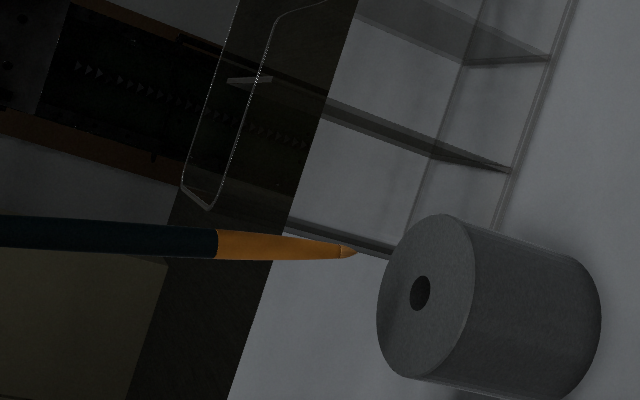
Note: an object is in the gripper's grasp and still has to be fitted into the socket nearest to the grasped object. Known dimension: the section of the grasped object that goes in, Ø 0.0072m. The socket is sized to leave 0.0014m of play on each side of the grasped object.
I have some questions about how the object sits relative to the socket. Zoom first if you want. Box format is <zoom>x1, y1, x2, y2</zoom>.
<zoom>240, 160, 480, 400</zoom>
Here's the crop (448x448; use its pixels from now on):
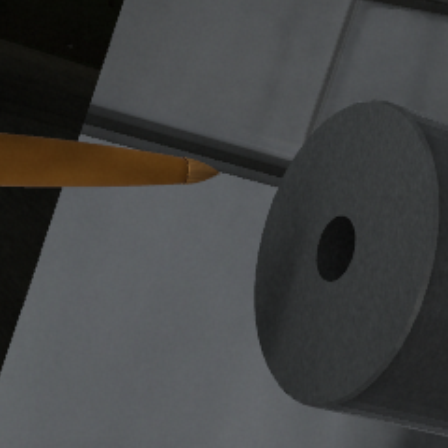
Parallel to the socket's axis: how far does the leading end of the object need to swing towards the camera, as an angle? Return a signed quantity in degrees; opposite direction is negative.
6
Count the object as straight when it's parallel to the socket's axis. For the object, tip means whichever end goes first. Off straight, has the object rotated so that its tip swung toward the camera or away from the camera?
Away from the camera
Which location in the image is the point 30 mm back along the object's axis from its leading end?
(34, 161)
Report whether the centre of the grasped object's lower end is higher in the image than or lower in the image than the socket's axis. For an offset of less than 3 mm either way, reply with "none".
higher
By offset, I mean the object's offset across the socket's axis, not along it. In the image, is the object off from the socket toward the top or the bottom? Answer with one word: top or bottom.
top
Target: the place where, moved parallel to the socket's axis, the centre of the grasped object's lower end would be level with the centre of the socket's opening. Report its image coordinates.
(327, 204)
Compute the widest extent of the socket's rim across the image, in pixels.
67 px
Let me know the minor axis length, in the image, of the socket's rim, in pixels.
36 px
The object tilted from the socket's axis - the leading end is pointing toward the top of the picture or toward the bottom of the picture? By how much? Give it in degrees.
up, 11°
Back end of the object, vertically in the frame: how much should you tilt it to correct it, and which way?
11°, up
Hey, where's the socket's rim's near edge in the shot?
(353, 254)
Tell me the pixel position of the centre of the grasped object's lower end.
(219, 173)
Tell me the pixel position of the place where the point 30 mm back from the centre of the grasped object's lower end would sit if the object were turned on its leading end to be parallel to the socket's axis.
(34, 118)
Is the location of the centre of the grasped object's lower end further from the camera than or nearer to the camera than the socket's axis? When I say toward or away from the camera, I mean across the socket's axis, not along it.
further
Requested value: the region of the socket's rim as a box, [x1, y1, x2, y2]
[316, 215, 355, 281]
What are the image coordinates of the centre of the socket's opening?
(335, 248)
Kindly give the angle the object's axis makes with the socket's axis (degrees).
12°
